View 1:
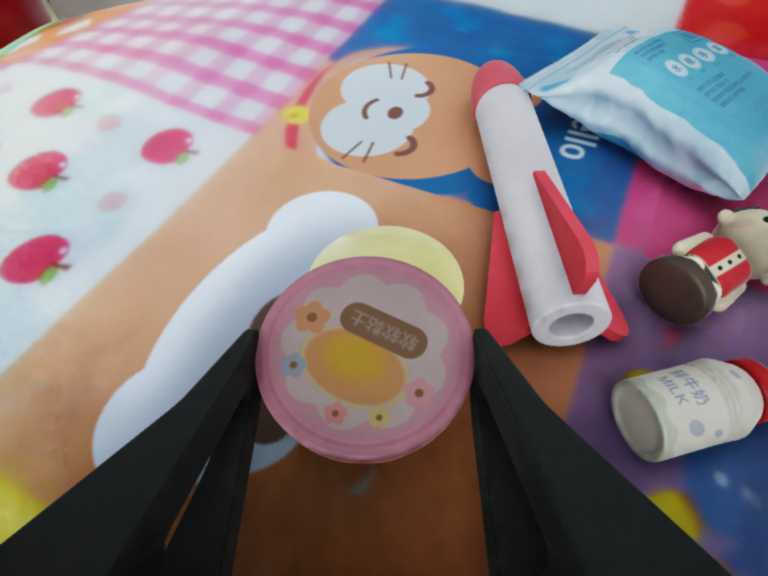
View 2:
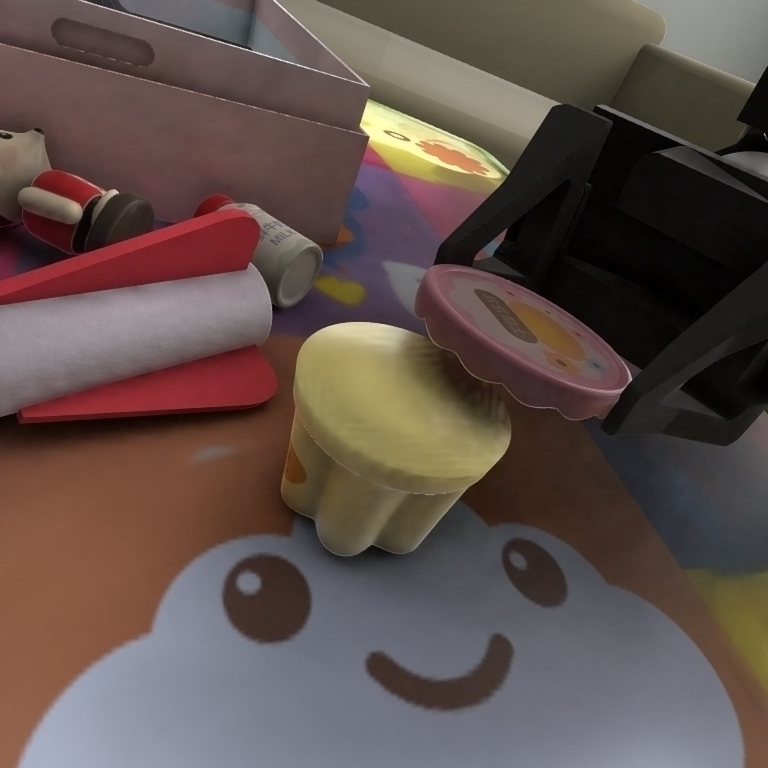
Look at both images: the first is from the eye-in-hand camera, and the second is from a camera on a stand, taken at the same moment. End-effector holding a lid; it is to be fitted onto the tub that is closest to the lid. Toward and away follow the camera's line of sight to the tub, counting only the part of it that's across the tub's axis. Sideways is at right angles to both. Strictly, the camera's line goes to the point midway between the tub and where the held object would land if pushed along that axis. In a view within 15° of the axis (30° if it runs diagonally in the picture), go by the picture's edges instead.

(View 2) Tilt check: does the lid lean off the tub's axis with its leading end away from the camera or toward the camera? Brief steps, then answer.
If it were straight, the lid would be seen about 64° from end-on
It's seen about 71° from end-on
Its top leans 71 - 64 = 7° away from the camera, so its leading end points toward the camera
Final answer: toward
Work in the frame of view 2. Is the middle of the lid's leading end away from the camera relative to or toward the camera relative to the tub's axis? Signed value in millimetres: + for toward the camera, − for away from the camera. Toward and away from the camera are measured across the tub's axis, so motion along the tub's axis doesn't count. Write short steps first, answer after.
View 2: leading end at (512, 349), tub at (407, 388)
View 1: leading end at (366, 357), tub at (384, 281)
Let g be the gap along the axis, d the offset away from view 2's camera, and s the offset to the right in view 2
s ≈ 17.9 mm
In view 2 it looks 20.8 mm out along the axis: 0.83 g + 0.56 d - 0.05 s = 20.8
In view 1 it looks -20.9 mm out along the axis: 0.62 g - 0.72 d - 0.3 s = -20.9
Solving: g = 7.3 mm, d = 27.9 mm
Final answer: -27.9
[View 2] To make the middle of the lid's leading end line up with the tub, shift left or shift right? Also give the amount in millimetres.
left, 17.9 mm
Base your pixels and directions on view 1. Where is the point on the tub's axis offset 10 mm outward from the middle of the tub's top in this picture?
(384, 262)
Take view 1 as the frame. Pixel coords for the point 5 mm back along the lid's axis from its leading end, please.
(365, 350)
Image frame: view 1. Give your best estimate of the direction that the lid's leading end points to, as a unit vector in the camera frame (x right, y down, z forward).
[0.01, 0.51, 0.86]
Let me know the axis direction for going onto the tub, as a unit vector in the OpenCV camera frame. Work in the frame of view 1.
[0.02, 0.61, 0.79]
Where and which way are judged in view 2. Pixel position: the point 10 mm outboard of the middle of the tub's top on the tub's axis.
(423, 354)
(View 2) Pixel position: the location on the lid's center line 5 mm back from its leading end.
(522, 333)
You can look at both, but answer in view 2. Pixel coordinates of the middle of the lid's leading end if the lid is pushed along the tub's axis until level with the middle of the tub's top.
(500, 371)
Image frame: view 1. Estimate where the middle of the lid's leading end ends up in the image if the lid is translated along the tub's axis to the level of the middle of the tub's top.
(367, 370)
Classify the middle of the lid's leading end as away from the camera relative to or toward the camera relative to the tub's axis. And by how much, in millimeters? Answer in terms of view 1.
toward, 32.2 mm
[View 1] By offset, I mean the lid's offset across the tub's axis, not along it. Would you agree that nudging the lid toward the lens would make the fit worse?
Yes
